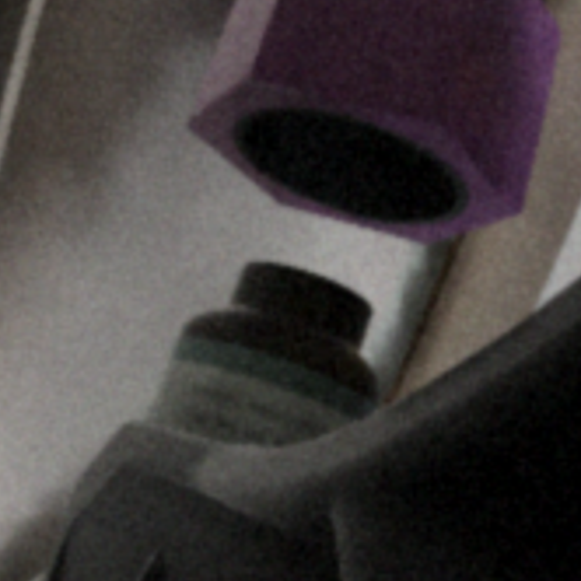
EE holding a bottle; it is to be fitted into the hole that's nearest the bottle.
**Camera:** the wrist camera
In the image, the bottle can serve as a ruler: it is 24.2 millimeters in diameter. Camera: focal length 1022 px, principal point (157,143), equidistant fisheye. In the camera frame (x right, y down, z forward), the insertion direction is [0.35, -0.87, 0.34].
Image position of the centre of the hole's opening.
(349,170)
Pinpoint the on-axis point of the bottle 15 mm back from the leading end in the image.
(262,413)
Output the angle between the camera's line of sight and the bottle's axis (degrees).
75°
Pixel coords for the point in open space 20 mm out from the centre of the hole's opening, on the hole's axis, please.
(294,334)
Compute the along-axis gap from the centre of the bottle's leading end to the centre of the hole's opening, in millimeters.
13 mm
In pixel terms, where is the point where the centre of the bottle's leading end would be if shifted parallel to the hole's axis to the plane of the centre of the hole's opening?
(341,187)
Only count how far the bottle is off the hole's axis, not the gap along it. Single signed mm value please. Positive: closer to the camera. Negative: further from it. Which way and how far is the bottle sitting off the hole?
-6
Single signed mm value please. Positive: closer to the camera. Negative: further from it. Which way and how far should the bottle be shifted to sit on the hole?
6
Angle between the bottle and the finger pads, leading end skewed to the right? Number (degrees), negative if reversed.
0
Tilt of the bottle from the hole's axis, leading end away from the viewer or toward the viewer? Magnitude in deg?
0°
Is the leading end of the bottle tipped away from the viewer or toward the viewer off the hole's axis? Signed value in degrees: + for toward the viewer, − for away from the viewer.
0
